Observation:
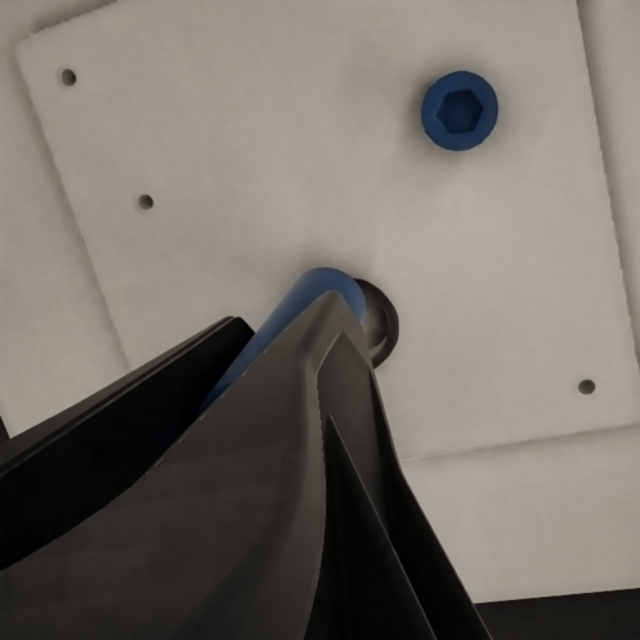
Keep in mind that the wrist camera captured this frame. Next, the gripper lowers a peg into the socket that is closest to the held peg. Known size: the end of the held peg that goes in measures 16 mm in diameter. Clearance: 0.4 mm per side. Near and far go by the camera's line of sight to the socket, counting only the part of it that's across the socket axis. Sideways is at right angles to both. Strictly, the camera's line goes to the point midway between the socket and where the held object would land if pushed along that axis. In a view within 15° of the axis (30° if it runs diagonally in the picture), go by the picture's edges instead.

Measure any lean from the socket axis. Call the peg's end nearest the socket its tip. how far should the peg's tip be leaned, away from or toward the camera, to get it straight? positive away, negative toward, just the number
+6°
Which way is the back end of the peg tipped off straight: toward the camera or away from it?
The back end is tipped away from the camera.
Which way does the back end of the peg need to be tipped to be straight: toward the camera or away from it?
The back end needs to be tipped toward the camera.
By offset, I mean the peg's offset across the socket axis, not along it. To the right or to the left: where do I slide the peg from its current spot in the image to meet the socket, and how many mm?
To the right, 6 mm
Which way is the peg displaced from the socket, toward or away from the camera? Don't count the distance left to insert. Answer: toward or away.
toward
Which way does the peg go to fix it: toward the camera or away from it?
Away from the camera, 5 mm.
